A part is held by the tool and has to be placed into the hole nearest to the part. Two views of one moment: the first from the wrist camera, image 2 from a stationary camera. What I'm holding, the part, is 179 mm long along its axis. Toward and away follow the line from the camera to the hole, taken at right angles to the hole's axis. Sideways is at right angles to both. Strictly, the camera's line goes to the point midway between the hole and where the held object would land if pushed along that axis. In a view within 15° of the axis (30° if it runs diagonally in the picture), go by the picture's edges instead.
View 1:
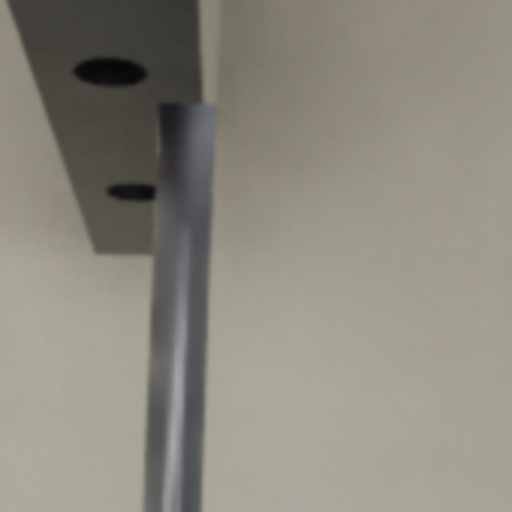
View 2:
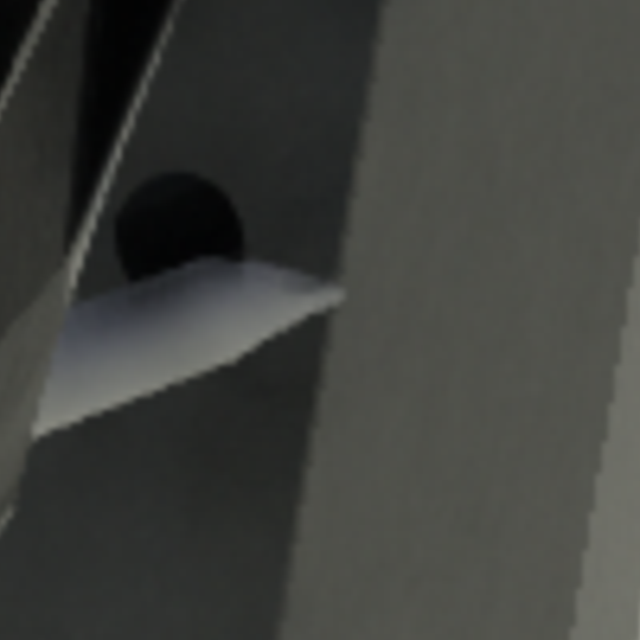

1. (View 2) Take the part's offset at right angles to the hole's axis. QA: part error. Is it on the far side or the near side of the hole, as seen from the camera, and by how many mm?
Near side, 5.7 mm
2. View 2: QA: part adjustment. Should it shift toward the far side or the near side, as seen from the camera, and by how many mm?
Far side, 5.7 mm
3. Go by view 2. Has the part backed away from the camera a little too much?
No
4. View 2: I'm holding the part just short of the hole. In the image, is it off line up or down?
down
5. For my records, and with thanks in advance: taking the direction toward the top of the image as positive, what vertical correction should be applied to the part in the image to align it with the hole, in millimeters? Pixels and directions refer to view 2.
+4.0 mm
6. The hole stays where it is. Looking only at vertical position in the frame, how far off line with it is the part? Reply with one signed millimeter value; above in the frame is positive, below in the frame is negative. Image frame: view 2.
-4.0 mm
